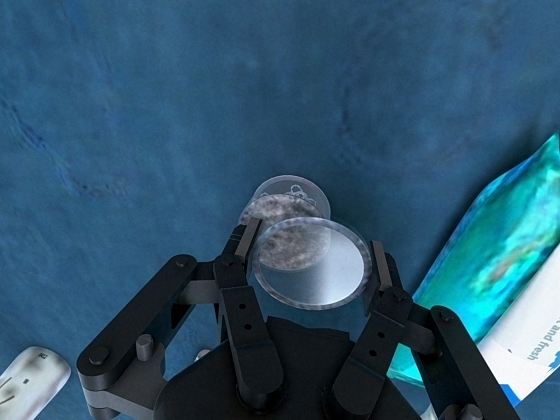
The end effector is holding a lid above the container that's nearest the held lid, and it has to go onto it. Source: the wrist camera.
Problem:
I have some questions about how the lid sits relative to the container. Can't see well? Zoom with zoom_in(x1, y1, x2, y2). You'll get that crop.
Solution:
zoom_in(190, 80, 470, 360)
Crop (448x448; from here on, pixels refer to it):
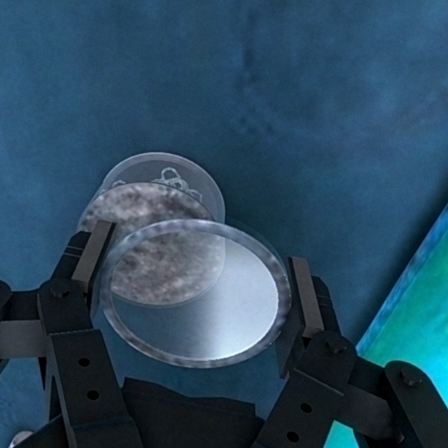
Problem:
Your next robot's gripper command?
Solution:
Shift the lid 18 mm left and 10 mm away from the camera. Then push it straight on.
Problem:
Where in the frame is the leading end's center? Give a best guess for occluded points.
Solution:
[193, 288]
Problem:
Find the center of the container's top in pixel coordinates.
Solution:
[149, 247]
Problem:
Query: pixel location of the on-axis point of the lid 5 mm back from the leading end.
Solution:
[192, 298]
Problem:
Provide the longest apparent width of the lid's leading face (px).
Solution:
186 px
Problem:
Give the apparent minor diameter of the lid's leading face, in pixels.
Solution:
143 px
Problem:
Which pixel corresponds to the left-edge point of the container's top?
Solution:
[76, 231]
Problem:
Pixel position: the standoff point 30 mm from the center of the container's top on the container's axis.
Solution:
[134, 297]
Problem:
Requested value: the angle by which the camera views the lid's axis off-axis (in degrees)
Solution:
40°
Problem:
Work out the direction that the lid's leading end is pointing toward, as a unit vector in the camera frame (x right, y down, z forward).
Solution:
[0.15, -0.51, 0.84]
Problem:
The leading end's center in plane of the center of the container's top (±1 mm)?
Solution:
No
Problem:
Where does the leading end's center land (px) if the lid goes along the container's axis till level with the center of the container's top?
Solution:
[200, 238]
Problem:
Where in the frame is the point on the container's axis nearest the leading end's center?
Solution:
[134, 298]
